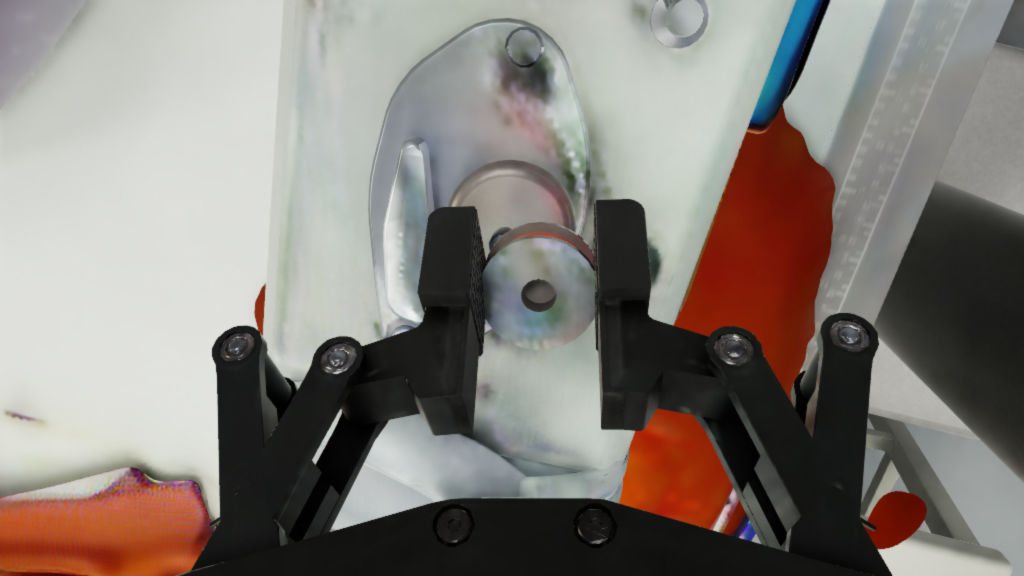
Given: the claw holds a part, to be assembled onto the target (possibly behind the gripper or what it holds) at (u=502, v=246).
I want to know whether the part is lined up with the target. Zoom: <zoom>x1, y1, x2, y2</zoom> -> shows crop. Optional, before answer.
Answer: <zoom>450, 220, 630, 400</zoom>
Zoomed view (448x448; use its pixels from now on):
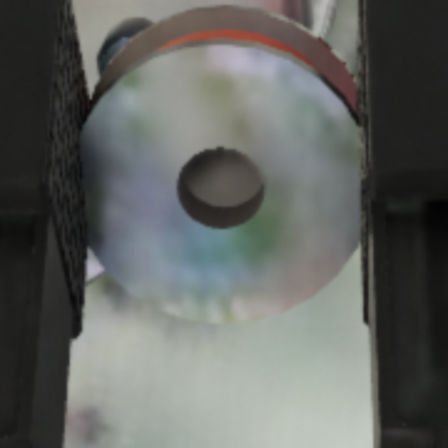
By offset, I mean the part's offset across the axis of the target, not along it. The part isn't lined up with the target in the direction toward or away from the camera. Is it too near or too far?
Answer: Too far
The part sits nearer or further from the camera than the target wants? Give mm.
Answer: Further, 1 mm.
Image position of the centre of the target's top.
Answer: (130, 66)
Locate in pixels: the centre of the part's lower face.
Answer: (227, 143)
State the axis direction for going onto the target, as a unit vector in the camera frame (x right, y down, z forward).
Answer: [0.09, -0.34, 0.94]
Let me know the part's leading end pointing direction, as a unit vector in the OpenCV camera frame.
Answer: [0.08, -0.39, 0.92]
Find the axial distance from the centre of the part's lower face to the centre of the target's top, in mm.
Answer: 8 mm
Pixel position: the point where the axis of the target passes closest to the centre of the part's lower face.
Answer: (119, 98)
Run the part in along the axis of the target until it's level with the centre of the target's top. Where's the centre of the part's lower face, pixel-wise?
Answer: (231, 109)
